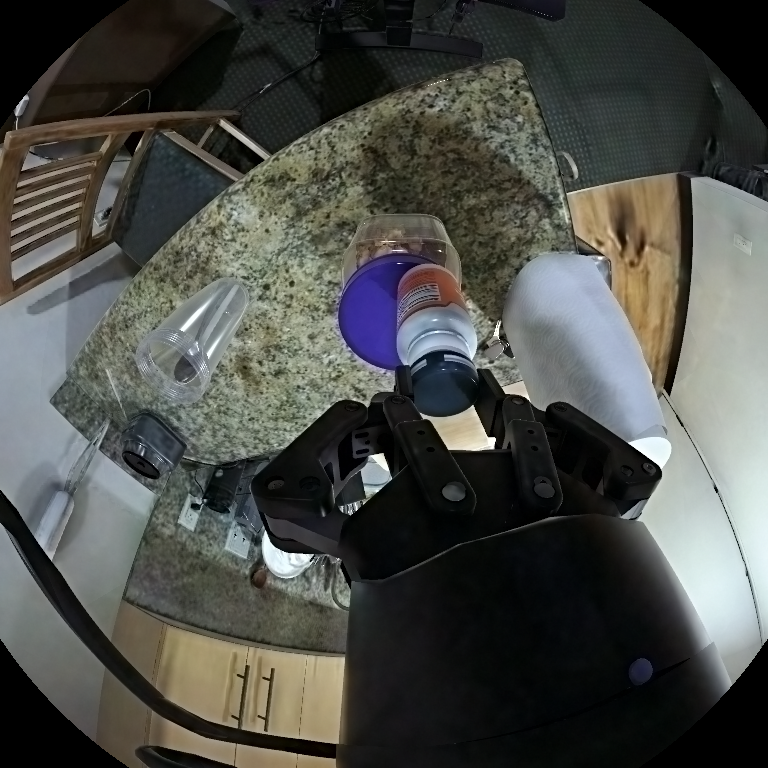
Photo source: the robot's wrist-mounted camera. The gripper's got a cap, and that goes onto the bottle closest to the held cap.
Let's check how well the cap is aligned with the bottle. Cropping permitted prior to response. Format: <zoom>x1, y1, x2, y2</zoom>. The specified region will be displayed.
<zoom>390, 320, 500, 430</zoom>
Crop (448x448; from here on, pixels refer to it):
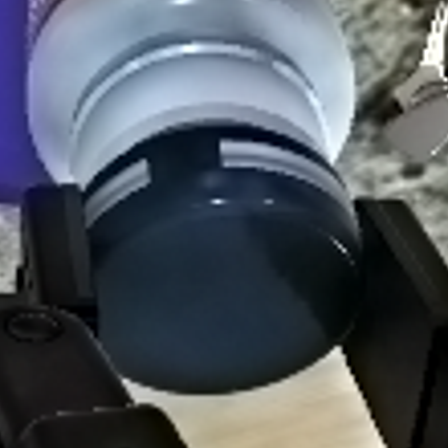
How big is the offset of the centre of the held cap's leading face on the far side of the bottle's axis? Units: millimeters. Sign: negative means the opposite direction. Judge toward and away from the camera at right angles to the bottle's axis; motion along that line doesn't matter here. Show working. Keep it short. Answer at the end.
Leading end at [210, 231], bottle at [208, 210]
Gap along the axis ≈ 4.4 mm
Pushed straight on, it lands at [207, 210]
Its miss has a component of 0.1 px towards the camera
Scale that way ≈ 5.53 px/mm
Offset = 0.1 / 5.53 = 0.0 mm
Answer: 0.0
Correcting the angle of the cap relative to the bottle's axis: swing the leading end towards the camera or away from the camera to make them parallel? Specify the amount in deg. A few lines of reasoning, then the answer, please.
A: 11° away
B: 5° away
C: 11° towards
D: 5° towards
Leading end at [210, 231]
10 mm back along its center line: [218, 286]
If it were straight, that would be at [217, 282]
The difference has a component of 4.4 px away from the camera
At about 5.57 px/mm, that's 4.4 / 5.57 = 0.8 mm
Its rear end leans asin(0.8 / 10) = 5° that way, so its leading end points towards the camera
Answer: B
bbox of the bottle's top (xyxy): [75, 102, 338, 305]
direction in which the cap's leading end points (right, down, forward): [0.02, -0.73, 0.68]
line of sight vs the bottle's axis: 41°
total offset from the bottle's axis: 0.0 mm
